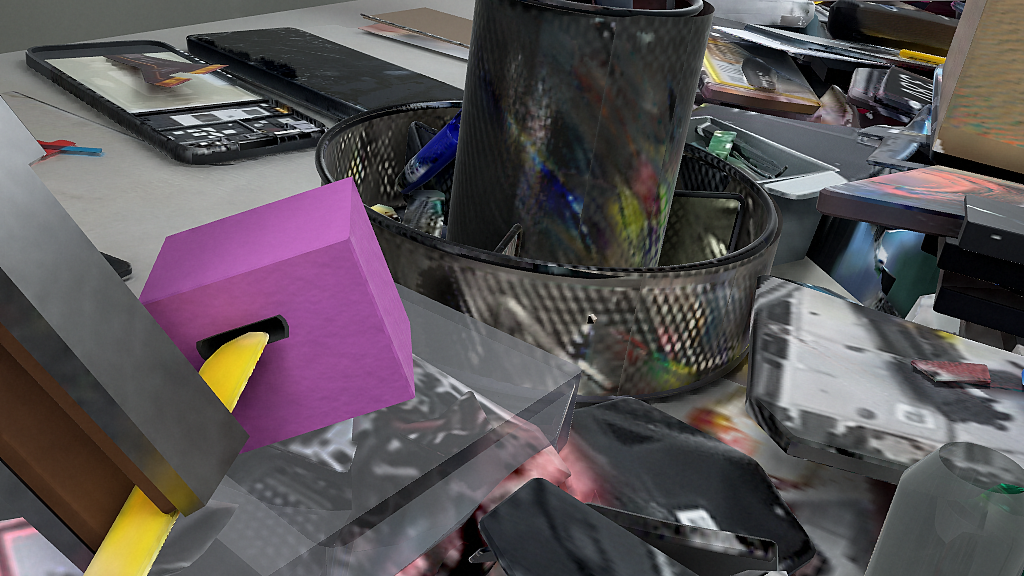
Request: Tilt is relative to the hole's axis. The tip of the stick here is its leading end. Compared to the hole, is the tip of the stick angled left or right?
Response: Right.

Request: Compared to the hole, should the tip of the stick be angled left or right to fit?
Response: Left.

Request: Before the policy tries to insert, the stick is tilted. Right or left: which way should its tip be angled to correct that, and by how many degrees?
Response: Left, 10 degrees

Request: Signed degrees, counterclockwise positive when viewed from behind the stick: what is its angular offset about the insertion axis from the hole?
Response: +8

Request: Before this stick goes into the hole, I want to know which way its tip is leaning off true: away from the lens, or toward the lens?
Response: Toward the lens

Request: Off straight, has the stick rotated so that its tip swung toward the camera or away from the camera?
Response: Toward the camera

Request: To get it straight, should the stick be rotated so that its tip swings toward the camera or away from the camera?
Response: Away from the camera
